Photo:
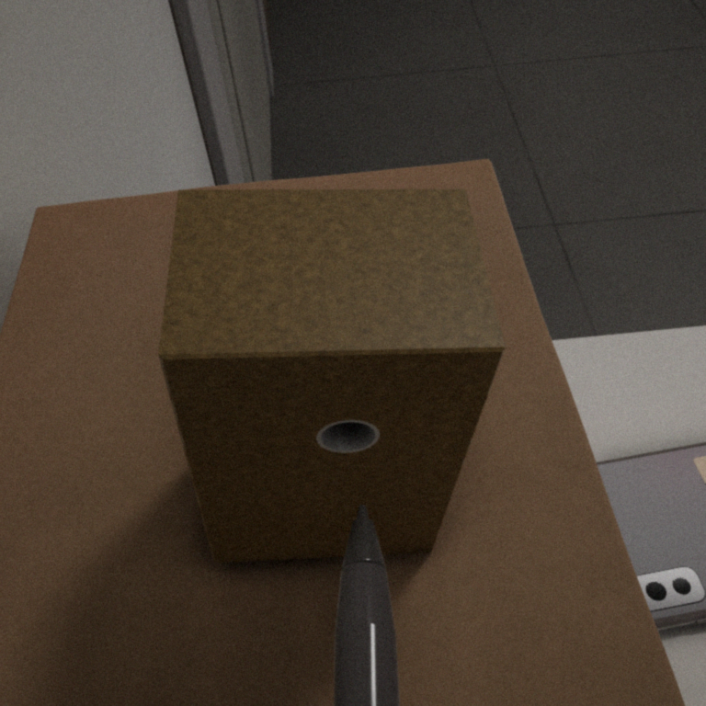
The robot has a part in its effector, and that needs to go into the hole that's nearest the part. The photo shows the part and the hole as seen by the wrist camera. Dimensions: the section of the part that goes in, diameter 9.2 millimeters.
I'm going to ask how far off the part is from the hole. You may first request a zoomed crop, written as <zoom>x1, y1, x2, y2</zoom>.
<zoom>110, 276, 540, 706</zoom>
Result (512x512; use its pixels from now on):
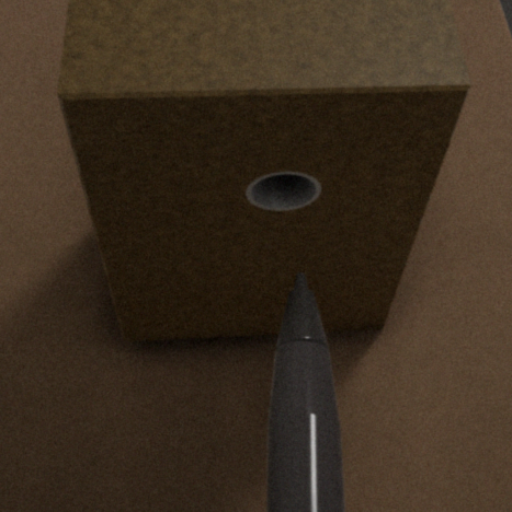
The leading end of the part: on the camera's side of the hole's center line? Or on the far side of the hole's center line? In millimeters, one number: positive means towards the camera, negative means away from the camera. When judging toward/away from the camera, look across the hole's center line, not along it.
+4.4
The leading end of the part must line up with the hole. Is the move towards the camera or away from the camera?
Away
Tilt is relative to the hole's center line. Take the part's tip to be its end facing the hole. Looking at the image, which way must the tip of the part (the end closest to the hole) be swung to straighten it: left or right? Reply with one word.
left
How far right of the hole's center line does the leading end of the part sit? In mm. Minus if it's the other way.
+1.6
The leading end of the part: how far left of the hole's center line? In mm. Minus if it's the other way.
-1.6
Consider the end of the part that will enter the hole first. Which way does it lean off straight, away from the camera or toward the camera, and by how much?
Away from the camera, 5°
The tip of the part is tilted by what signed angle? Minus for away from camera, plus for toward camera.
-5°
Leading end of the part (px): (300, 272)
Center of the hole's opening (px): (283, 191)
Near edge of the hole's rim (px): (282, 174)
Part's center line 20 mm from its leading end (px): (303, 412)
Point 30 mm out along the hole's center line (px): (297, 381)
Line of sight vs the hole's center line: 59 degrees
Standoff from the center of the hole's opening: 16.1 mm
